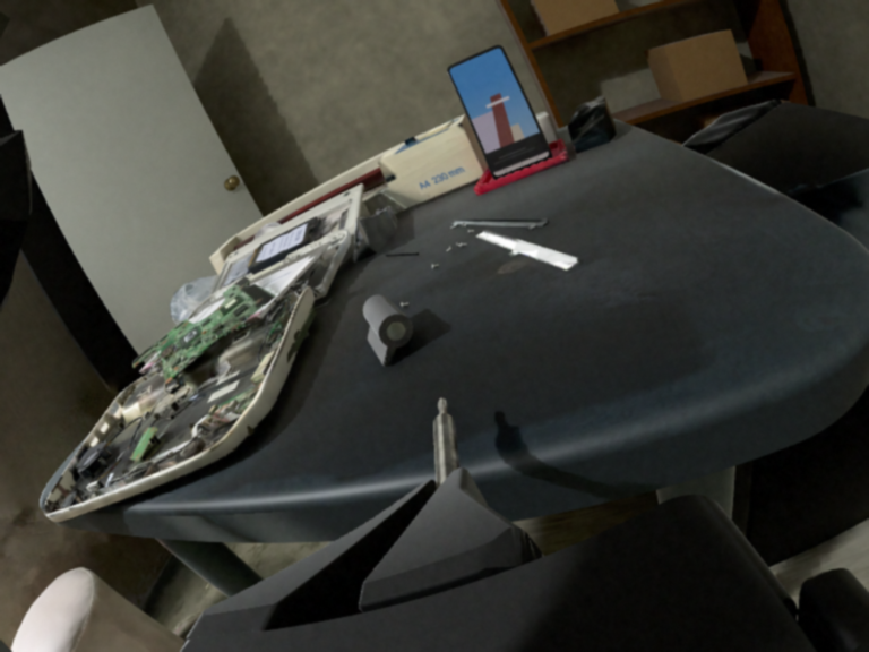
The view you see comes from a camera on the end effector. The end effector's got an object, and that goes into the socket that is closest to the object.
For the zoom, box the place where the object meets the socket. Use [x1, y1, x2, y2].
[320, 310, 480, 470]
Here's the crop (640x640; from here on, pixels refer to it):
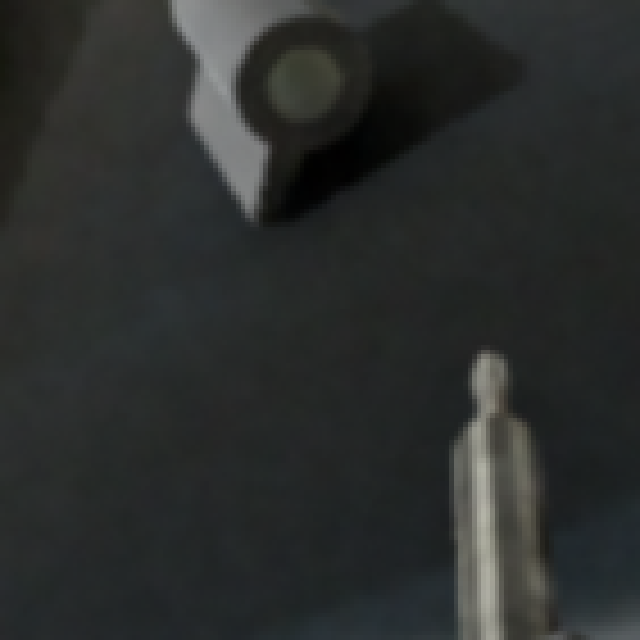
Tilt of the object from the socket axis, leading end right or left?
Right
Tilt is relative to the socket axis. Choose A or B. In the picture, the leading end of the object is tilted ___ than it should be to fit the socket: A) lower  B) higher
B
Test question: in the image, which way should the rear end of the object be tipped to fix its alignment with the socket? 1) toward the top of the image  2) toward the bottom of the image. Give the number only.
1
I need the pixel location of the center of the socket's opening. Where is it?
(304, 84)
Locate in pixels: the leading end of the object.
(488, 356)
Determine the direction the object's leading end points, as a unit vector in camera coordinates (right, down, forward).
[-0.03, -0.38, 0.93]
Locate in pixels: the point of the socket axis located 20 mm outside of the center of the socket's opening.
(344, 131)
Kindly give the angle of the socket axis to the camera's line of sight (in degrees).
22°
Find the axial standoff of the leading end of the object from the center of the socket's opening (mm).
83 mm
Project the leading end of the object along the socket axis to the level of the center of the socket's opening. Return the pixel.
(276, 90)
